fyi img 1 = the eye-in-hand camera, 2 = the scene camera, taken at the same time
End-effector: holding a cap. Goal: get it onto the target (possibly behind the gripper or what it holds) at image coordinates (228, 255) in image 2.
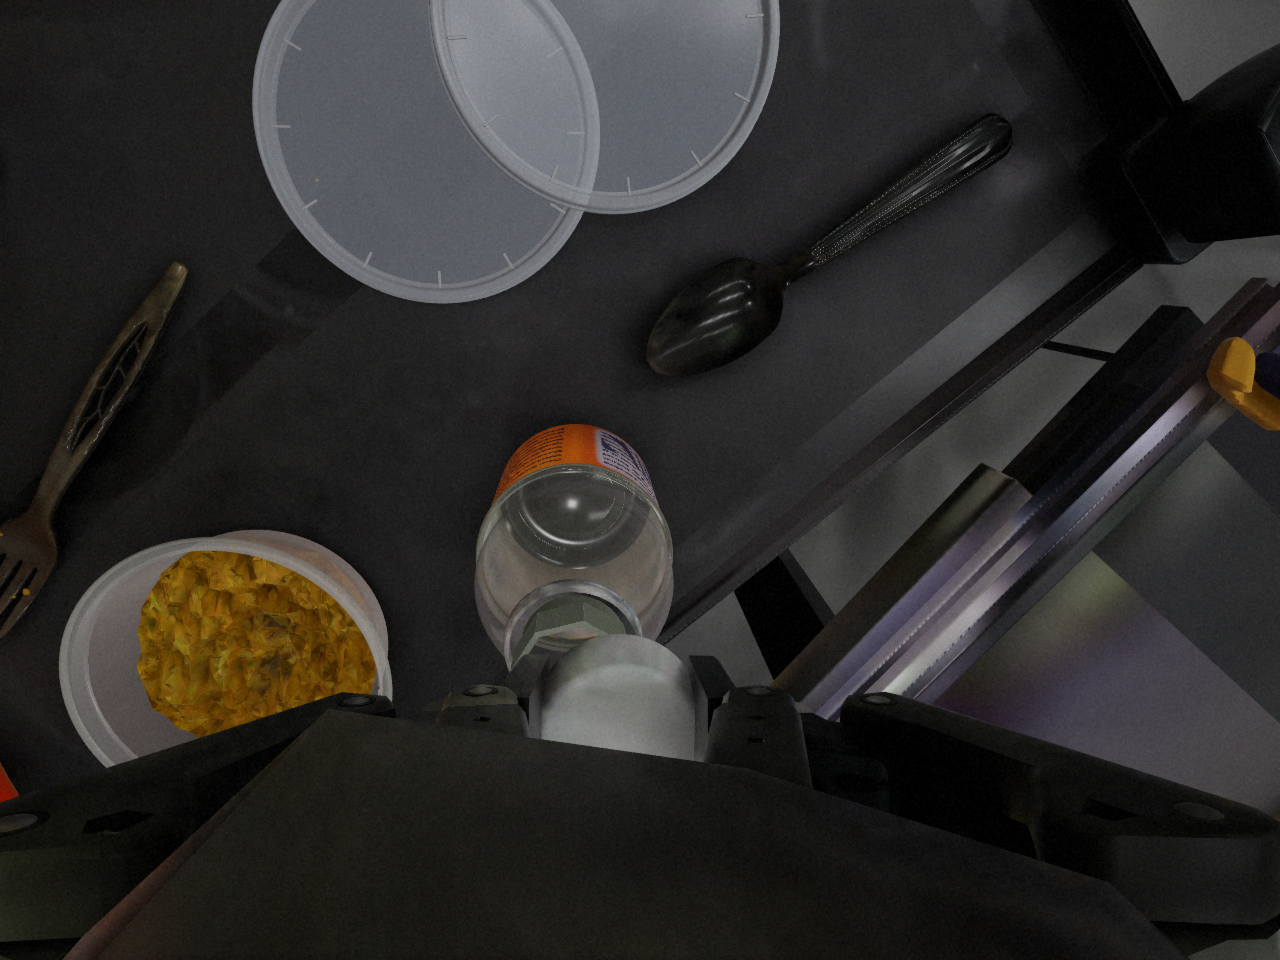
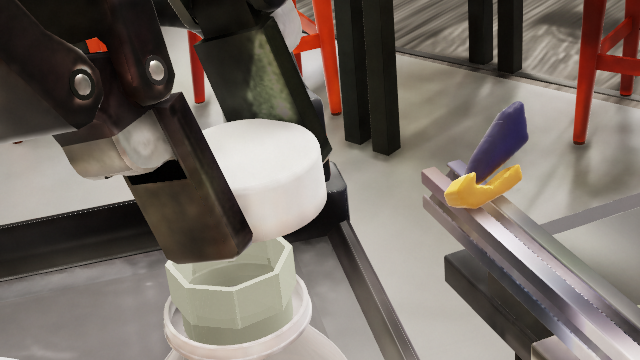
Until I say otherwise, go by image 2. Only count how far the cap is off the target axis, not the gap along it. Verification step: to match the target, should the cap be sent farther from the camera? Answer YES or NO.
NO
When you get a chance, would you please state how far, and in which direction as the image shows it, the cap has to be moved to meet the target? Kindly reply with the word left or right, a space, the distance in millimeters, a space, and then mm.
left 7.2 mm
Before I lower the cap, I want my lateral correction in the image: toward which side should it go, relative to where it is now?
The left.
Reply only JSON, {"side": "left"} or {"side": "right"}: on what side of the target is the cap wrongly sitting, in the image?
{"side": "right"}
